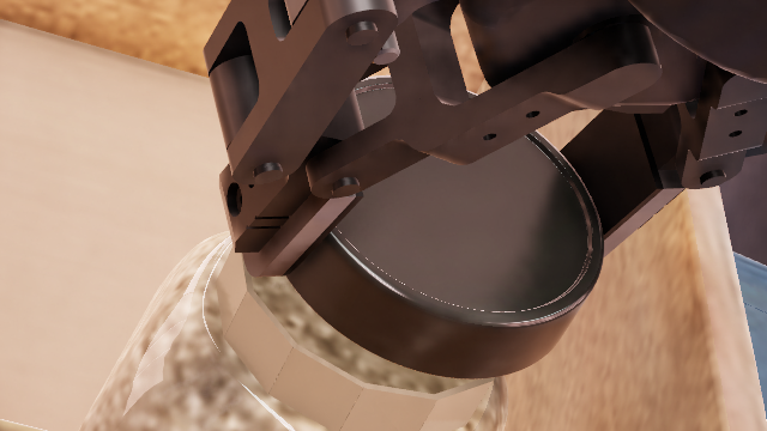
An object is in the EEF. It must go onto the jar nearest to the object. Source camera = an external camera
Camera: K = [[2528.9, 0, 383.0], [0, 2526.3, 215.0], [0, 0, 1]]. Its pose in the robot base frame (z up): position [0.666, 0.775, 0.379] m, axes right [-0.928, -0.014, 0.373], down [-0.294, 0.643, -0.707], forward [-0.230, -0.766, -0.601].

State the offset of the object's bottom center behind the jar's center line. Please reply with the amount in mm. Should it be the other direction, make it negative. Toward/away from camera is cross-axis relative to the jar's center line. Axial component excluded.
7.7

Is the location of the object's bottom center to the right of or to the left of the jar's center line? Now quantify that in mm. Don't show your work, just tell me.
Right, 3.8 mm

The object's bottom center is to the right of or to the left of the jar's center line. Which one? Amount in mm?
Right, 3.8 mm

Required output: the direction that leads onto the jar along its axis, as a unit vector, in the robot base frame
[0.00, 0.00, -1.00]
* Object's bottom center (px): (419, 250)

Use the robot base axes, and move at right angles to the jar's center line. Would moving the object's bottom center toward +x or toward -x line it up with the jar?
+x
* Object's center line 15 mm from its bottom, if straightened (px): (449, 196)
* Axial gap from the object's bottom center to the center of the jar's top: 7.0 mm
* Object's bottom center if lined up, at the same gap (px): (391, 261)

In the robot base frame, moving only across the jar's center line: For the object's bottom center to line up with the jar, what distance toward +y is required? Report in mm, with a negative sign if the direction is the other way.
6.2

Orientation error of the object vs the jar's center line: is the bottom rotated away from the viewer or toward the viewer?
Away

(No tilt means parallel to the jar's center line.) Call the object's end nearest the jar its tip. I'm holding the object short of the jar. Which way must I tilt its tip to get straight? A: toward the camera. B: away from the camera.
A
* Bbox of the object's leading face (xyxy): [263, 130, 571, 379]

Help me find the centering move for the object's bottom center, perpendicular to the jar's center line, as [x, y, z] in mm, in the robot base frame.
[5.9, 6.2, 0.0]
